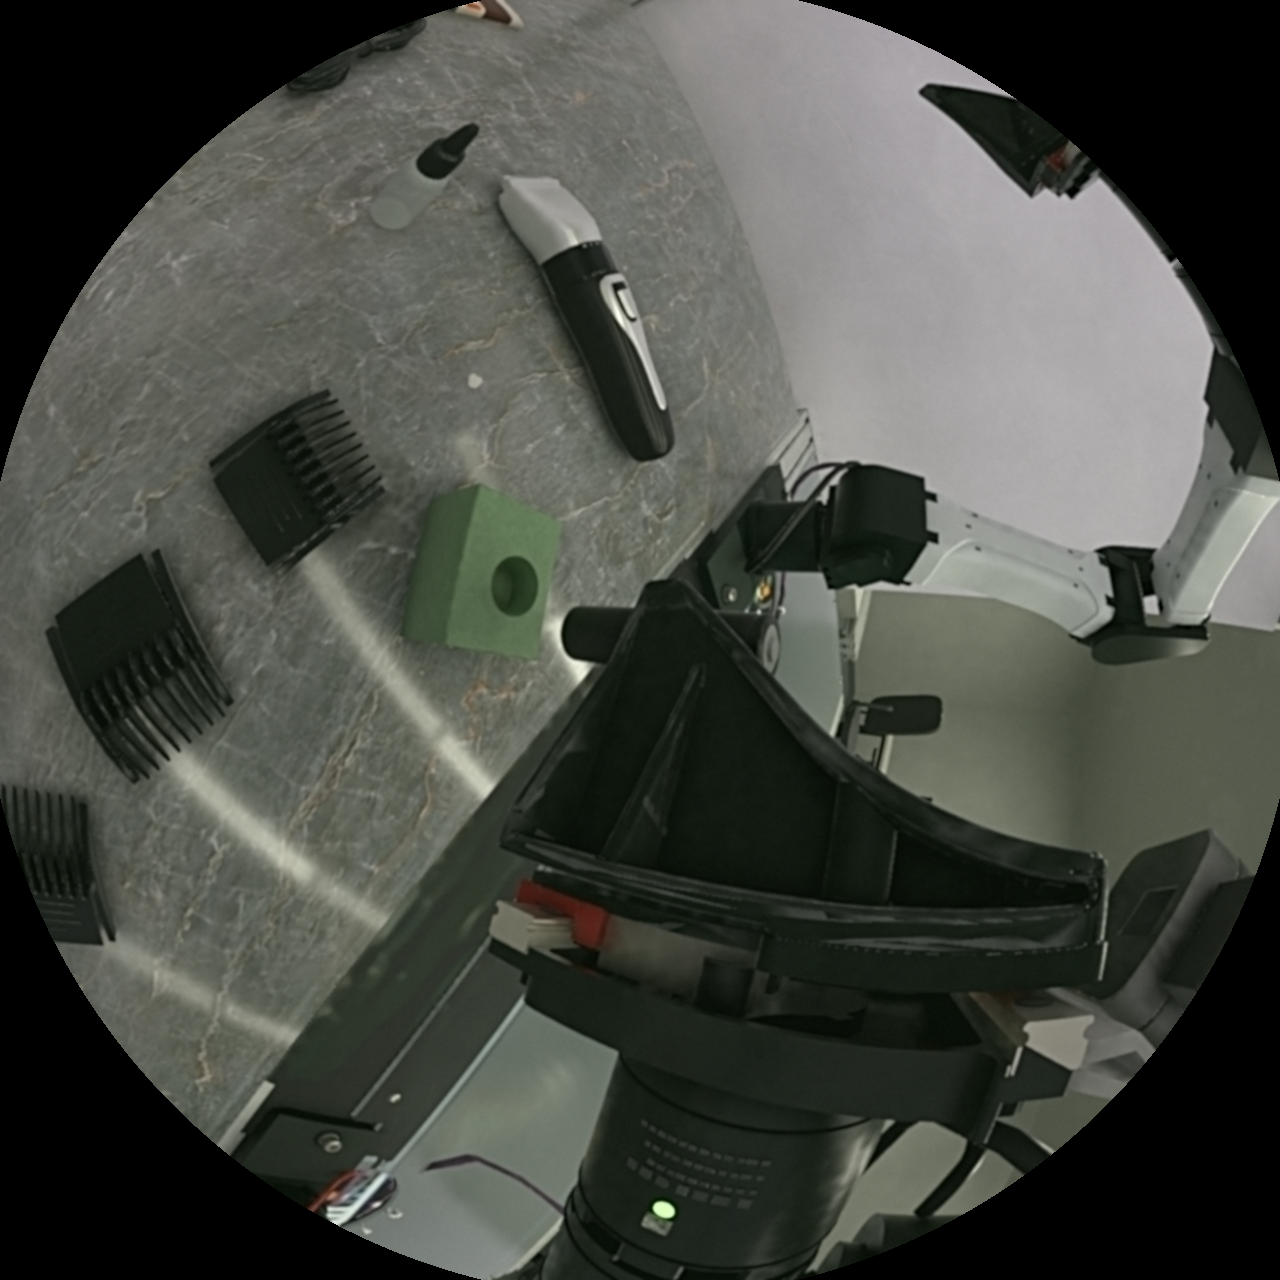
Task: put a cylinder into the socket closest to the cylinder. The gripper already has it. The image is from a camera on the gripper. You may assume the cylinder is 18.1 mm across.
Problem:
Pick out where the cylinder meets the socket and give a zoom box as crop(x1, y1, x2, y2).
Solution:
crop(470, 550, 700, 780)
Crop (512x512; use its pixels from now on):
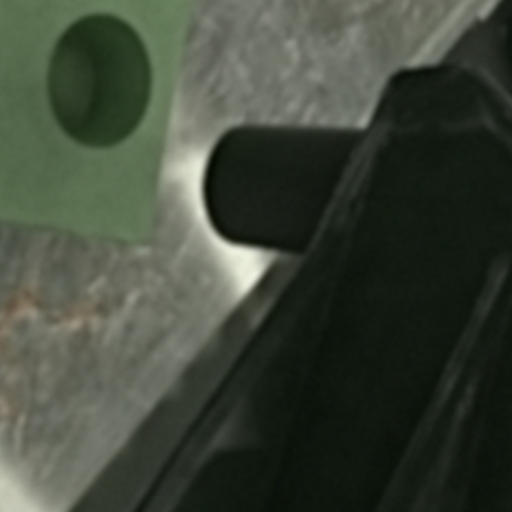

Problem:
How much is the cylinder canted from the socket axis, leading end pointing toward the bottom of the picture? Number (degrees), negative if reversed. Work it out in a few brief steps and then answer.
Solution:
Leading end at [240, 184]
10 mm back along its center line: [293, 189]
If it were straight, that would be at [292, 189]
The difference has a component of 0.6 px toward the top of the picture
At about 7.14 px/mm, that's 0.6 / 7.14 = 0.1 mm
Its tail end leans asin(0.1 / 10) = 1° that way, so its leading end points toward the bottom of the picture
Answer: 1

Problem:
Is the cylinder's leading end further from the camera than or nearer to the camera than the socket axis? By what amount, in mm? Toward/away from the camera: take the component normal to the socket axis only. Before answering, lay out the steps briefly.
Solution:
Leading end at [240, 184], socket at [101, 80]
Gap along the axis ≈ 20.9 mm
Pushed straight in, it lands at [147, 175]
Its miss has a component of 50.5 px further from the camera
Scale that way ≈ 4.86 px/mm
Offset = 50.5 / 4.86 = 10.4 mm
Answer: 10.4 mm further

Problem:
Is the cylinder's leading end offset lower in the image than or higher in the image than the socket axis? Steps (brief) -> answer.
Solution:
Leading end at [240, 184], socket at [101, 80]
Gap along the axis ≈ 20.9 mm
Pushed straight in, it lands at [147, 175]
Its miss has a component of 92.5 px toward the bottom of the picture
Scale that way ≈ 6.4 px/mm
Offset = 92.5 / 6.4 = 14.5 mm
Answer: lower
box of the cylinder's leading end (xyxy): [197, 122, 280, 246]
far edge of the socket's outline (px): [152, 85]
